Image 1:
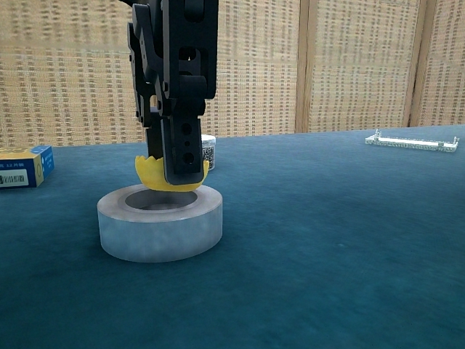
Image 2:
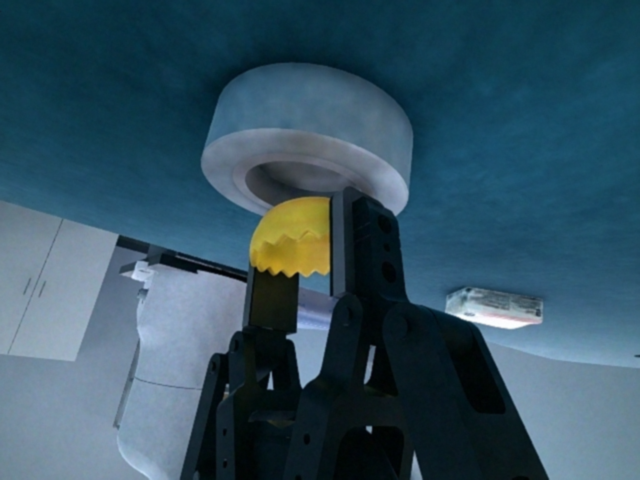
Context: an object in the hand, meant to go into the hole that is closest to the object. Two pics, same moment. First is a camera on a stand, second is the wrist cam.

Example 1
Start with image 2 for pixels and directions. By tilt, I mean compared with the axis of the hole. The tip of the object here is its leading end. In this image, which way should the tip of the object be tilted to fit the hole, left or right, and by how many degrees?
Right, 14 degrees
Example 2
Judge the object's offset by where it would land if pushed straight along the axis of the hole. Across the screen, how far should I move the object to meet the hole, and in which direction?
3.0 mm to the left
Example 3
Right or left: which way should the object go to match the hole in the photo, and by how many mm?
Left, 3.0 mm
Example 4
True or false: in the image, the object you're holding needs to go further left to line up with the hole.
True
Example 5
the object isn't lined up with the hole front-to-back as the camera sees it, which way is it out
back, away from the camera
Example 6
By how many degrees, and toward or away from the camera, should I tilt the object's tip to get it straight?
5 degrees, toward the camera.
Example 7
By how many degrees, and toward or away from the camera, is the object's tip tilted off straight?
5 degrees, away from the camera.
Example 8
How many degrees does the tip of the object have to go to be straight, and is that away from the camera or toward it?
5°, toward the camera
